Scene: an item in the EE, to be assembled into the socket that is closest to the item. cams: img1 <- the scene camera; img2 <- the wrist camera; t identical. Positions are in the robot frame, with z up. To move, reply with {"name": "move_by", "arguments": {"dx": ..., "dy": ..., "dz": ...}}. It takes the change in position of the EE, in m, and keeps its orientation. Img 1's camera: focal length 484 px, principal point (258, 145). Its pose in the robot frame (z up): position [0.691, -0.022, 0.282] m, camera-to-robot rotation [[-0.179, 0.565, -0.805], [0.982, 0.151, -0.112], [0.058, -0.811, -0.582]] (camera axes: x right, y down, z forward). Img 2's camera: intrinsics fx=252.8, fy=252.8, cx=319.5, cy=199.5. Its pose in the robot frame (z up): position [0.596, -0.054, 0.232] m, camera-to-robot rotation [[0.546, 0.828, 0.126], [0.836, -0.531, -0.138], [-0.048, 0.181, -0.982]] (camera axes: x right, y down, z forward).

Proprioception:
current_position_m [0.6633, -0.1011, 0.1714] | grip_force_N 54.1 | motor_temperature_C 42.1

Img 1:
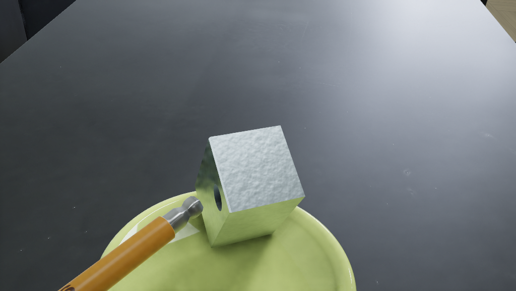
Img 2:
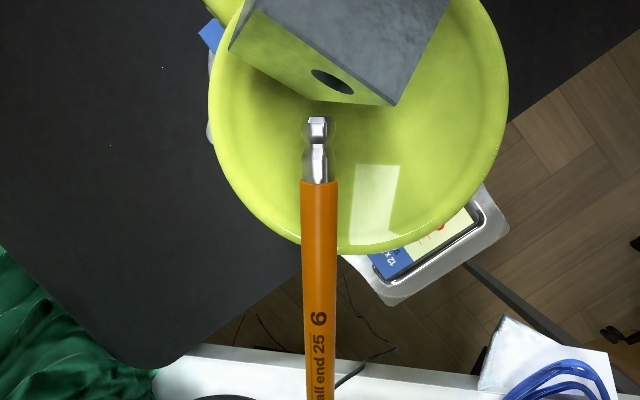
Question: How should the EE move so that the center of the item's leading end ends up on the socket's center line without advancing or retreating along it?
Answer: {"name": "move_by", "arguments": {"dx": 0.0000, "dy": 0.0000, "dz": 0.0005}}
